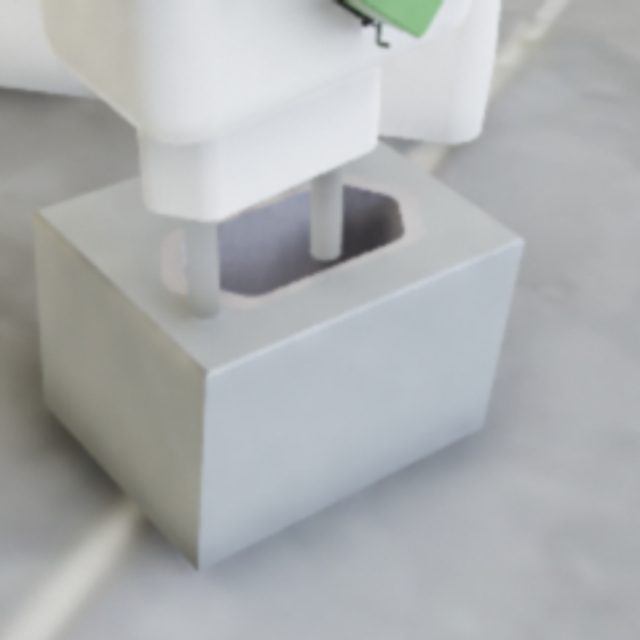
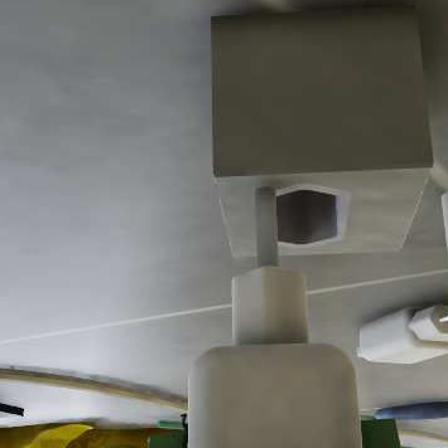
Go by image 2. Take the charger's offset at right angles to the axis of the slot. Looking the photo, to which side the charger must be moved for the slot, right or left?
Right

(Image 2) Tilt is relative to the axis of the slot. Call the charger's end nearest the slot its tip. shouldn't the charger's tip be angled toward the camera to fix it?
yes

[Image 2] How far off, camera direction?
10.3 mm too close to the camera.
